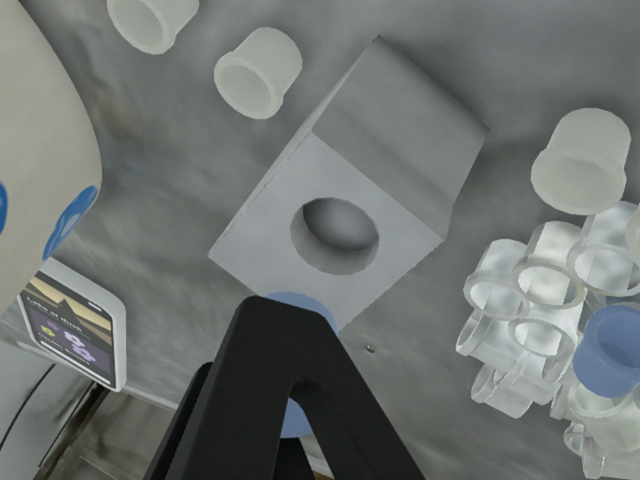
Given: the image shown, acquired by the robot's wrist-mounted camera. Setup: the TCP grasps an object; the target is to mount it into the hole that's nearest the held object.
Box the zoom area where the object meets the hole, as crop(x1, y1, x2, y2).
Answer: crop(170, 80, 490, 400)
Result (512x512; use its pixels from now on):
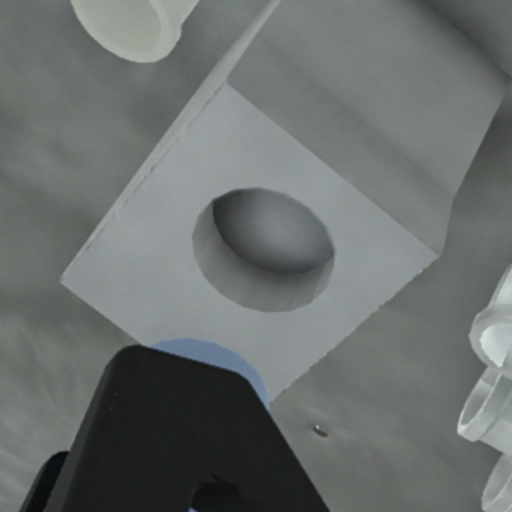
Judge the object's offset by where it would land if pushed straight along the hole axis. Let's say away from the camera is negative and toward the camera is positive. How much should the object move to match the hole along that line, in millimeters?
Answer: -3.6 mm
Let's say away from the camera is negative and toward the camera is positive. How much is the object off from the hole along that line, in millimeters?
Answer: +3.6 mm
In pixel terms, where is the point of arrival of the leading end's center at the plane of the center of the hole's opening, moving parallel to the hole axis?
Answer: [269, 232]
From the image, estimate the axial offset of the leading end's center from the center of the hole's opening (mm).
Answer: 35.4 mm
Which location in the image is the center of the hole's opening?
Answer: [262, 252]
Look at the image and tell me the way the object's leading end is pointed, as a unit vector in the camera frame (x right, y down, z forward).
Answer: [0.15, -0.57, 0.81]
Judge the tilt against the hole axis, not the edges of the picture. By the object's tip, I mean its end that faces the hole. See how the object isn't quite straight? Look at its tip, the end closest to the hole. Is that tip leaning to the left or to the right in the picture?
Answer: Left
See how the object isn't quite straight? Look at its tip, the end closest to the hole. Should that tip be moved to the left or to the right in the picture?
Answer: Right
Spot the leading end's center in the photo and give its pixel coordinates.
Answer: [196, 393]
